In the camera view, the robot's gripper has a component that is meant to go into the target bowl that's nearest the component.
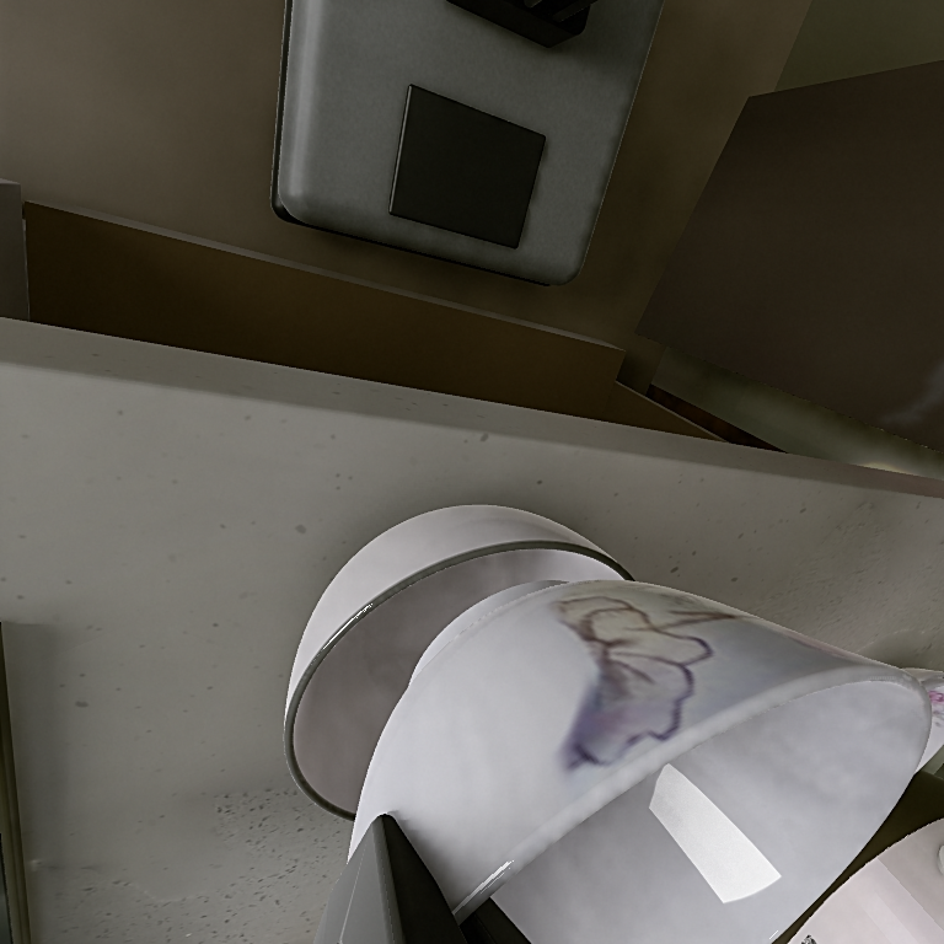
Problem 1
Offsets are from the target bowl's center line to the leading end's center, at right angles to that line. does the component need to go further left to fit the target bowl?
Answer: yes
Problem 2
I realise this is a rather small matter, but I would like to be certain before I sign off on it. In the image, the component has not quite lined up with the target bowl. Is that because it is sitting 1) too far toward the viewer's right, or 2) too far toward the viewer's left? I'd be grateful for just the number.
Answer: 1
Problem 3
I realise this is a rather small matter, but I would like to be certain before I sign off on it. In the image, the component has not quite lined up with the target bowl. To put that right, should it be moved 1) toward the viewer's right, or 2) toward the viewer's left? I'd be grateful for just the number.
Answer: 2
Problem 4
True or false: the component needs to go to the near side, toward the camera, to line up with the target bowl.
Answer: False
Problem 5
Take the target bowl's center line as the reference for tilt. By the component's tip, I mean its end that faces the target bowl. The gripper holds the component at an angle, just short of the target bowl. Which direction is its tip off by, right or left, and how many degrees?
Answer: Left, 3 degrees
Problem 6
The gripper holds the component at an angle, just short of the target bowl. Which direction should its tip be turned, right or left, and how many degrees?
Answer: Right, 3 degrees
